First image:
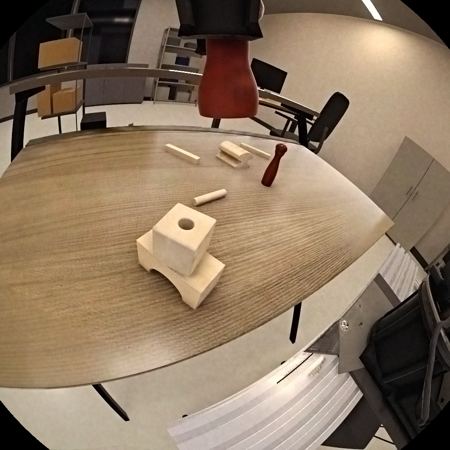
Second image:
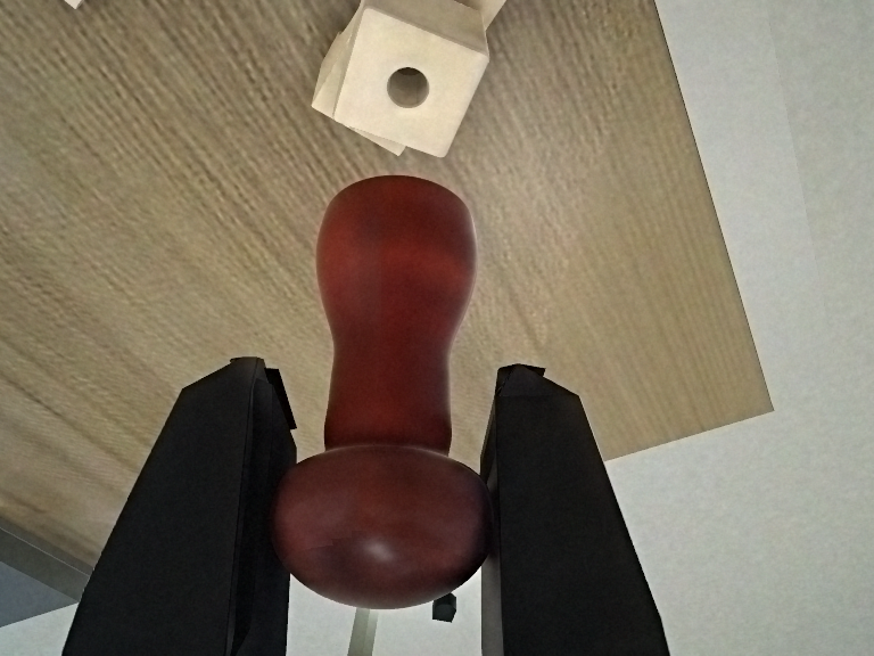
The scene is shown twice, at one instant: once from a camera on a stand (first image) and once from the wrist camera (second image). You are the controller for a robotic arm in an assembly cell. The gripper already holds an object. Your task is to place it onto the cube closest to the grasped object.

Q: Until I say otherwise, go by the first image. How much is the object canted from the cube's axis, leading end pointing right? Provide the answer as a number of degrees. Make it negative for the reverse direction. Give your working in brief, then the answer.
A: Leading end at [228, 114]
30 mm back along its center line: [227, 45]
If it were straight, that would be at [248, 48]
The difference has a component of 20.9 px left
At about 2.61 px/mm, that's 20.9 / 2.61 = 8.0 mm
Its back end leans asin(8.0 / 30) = 15° that way, so its leading end points right
Final answer: 15
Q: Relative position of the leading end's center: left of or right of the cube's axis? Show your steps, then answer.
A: Leading end at [228, 114], cube at [185, 223]
Gap along the axis ≈ 65.5 mm
Pushed straight on, it lands at [199, 225]
Its miss has a component of 13.3 px right
Scale that way ≈ 1.68 px/mm
Offset = 13.3 / 1.68 = 7.9 mm
Final answer: Right
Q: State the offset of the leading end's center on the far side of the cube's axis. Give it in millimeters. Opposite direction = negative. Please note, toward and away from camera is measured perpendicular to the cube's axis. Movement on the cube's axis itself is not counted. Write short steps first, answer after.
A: The first image: leading end at [228, 114], cube at [185, 223]
The second image: leading end at [399, 224], cube at [407, 89]
Let g be the gap along the axis, d the offset away from the first image's camera, and s the offset to the right in the first image
s ≈ 7.9 mm
In the first image it looks 47.4 mm out along the axis: 0.72 g + 0.69 d - 0.03 s = 47.4
In the second image it looks -0.7 mm across the axis (right is positive): -1.0 d - 0.03 s = -0.7
Solving: g = 65.7 mm, d = 0.5 mm
Final answer: 0.5
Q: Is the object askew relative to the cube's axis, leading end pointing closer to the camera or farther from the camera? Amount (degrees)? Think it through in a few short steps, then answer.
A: If it were straight, the object would be seen about 80° from end-on
It's seen about 81° from end-on
Its back end leans 81 - 80 = 1° farther from the camera, so its leading end points closer to the camera
Final answer: Closer, 1°
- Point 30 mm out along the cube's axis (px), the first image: [193, 180]
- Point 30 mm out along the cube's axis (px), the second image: [405, 155]
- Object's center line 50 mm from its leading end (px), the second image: [382, 544]
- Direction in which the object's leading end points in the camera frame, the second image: [0.01, -0.86, 0.51]
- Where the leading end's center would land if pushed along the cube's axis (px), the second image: [405, 56]
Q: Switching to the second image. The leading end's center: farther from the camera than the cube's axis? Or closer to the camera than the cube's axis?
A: Closer
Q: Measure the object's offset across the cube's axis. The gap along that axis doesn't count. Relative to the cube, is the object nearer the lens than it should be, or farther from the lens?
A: Nearer
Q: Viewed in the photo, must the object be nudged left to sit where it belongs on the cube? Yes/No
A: No
